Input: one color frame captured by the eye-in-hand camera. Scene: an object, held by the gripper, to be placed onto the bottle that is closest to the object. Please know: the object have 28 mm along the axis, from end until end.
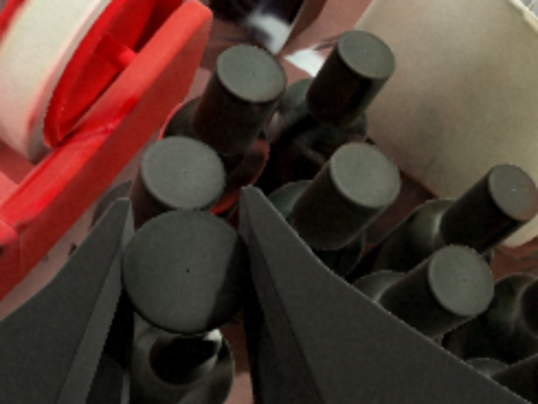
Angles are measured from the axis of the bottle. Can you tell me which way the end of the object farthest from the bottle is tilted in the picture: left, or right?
Left

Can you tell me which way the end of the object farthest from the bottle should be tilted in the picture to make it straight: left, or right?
Right

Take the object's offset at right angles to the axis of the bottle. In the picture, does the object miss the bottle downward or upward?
It misses upward in the picture.

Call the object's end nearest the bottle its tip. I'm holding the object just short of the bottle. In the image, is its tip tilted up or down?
Up

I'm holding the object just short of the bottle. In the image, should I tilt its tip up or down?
Down

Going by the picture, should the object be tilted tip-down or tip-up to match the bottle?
tip-down

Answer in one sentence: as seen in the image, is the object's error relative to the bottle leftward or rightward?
Its error is leftward.
